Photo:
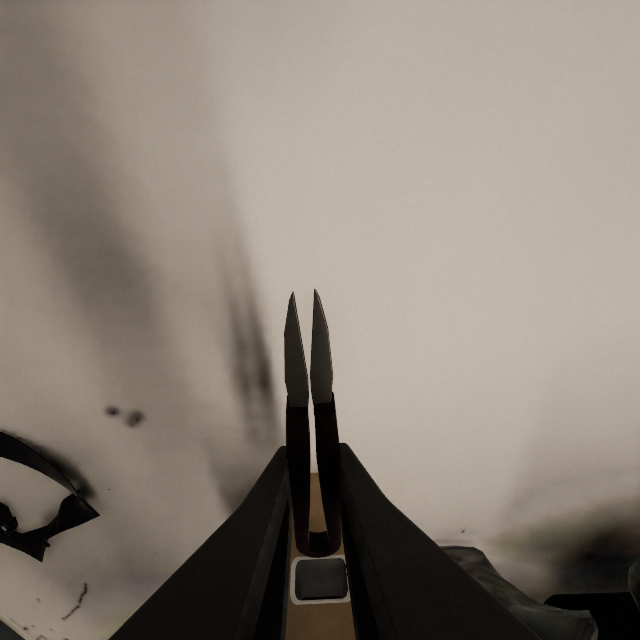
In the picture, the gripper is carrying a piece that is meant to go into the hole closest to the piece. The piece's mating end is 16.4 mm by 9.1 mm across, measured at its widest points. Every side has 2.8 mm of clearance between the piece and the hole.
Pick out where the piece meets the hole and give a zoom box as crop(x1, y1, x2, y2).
crop(200, 390, 450, 640)
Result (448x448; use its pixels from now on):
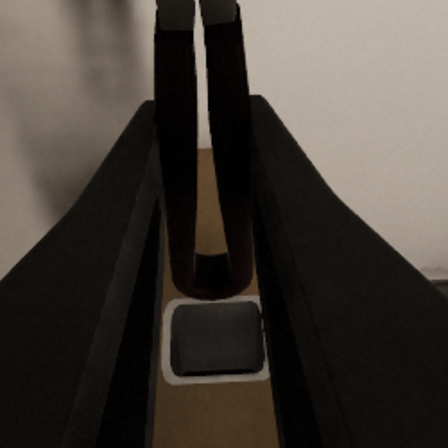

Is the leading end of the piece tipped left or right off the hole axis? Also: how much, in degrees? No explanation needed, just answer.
0°

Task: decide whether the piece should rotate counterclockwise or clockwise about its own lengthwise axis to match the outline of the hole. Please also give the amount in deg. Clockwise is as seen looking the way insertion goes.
0°

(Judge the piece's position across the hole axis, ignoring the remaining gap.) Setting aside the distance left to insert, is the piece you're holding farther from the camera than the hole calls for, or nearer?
Nearer

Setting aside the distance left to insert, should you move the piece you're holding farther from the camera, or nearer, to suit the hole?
Farther

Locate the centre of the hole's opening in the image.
(216, 337)

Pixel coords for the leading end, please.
(213, 283)

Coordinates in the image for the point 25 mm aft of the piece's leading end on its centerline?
(209, 213)

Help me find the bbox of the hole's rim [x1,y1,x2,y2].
[169, 300, 266, 377]

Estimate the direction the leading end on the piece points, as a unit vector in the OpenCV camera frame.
[0.03, 0.87, 0.49]

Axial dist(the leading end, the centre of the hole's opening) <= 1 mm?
No

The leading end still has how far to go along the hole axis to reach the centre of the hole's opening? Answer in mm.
27.7 mm

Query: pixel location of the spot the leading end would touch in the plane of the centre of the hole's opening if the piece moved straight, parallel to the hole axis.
(216, 347)

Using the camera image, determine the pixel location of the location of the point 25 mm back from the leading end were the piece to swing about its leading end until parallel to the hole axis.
(210, 211)
